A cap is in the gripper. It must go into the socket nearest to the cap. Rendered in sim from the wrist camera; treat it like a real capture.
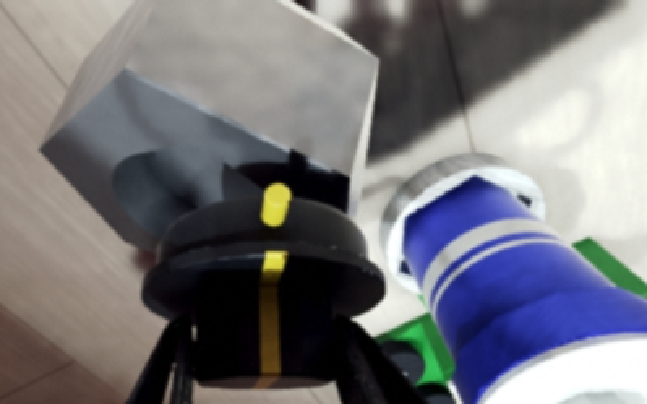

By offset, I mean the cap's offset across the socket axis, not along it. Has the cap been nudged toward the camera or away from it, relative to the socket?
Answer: Toward it
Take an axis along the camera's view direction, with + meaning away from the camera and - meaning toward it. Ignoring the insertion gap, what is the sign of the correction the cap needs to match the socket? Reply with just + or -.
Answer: +
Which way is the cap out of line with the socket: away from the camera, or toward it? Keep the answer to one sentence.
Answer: It is out of line toward the camera.
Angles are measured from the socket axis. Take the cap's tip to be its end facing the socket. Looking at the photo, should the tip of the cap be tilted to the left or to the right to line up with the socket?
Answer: To the right.
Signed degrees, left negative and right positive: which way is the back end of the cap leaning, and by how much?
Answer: +16°
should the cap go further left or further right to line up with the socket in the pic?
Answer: further left
